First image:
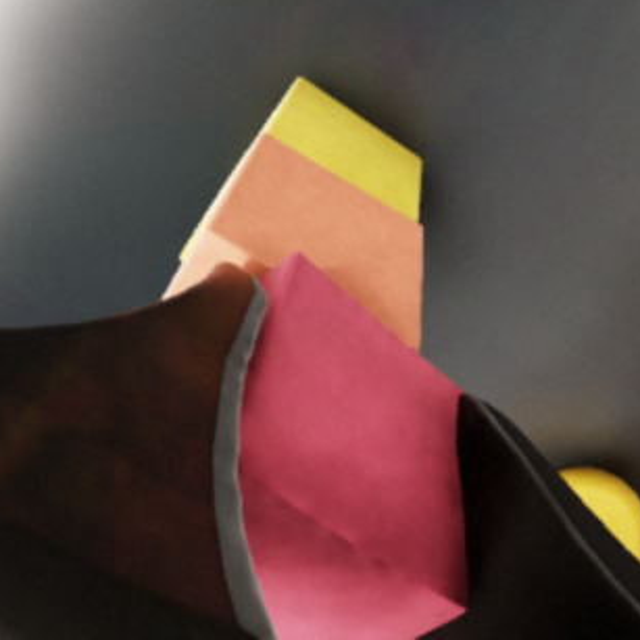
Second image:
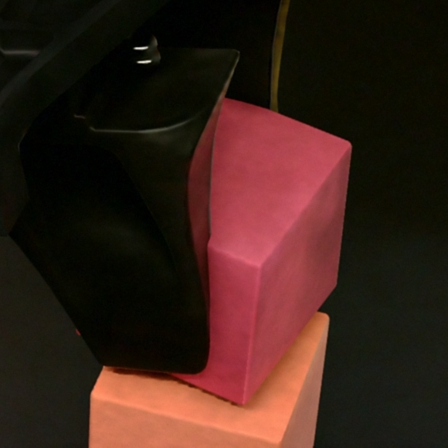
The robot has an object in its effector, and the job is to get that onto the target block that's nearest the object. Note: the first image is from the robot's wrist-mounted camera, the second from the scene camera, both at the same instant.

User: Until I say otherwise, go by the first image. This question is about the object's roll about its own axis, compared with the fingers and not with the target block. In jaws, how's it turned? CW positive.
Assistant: +12°

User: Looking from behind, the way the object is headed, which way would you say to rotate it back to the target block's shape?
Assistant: Counterclockwise.

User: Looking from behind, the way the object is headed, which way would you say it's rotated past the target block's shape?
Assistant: Clockwise.

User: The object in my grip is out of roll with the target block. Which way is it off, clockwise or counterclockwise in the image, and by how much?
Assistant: Clockwise, by 13°.

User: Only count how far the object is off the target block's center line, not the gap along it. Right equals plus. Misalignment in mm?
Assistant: 8.3 mm

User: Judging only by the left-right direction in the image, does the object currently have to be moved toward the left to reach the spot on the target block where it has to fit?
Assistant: Yes

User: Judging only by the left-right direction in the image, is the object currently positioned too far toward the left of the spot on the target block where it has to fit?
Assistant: No
